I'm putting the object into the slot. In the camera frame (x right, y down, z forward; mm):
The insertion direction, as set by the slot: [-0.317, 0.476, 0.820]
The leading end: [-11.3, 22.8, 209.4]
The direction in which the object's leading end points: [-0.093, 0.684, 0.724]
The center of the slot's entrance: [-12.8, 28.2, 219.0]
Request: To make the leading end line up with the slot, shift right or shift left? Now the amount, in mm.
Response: right, 2.1 mm
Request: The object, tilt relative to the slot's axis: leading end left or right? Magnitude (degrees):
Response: right, 12.7°
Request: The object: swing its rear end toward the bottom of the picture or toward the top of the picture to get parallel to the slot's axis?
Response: down
